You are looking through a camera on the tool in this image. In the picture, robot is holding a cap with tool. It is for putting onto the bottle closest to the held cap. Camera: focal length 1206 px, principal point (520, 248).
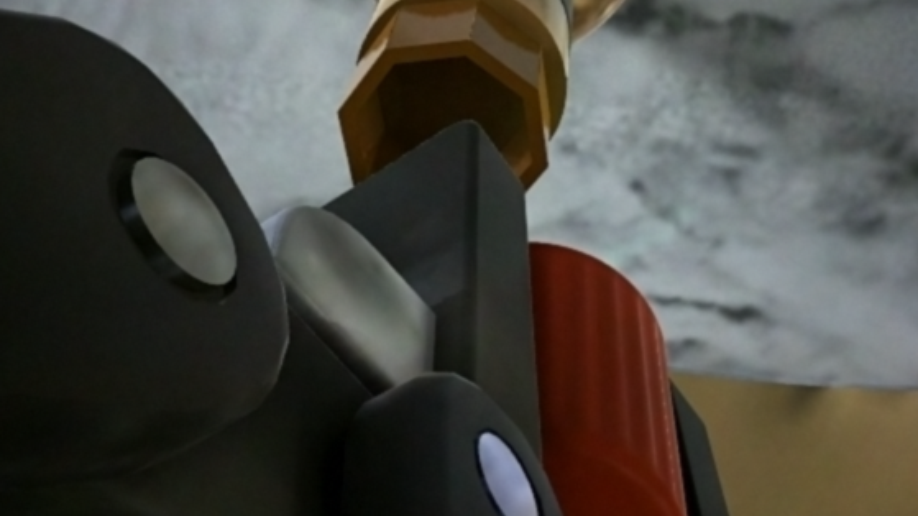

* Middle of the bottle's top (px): (444, 140)
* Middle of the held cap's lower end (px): (519, 375)
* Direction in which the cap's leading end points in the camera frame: [-0.05, -0.46, 0.89]
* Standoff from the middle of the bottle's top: 20 mm
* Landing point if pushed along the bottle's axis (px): (526, 246)
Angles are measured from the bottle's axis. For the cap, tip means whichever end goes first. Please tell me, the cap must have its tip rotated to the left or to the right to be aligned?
To the right.
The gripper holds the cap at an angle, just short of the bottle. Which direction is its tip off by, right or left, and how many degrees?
Left, 4 degrees
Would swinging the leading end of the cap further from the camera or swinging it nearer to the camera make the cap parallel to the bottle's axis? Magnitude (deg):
Nearer, 2°
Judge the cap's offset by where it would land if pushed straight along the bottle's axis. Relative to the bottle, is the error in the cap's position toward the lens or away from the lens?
Away from the lens
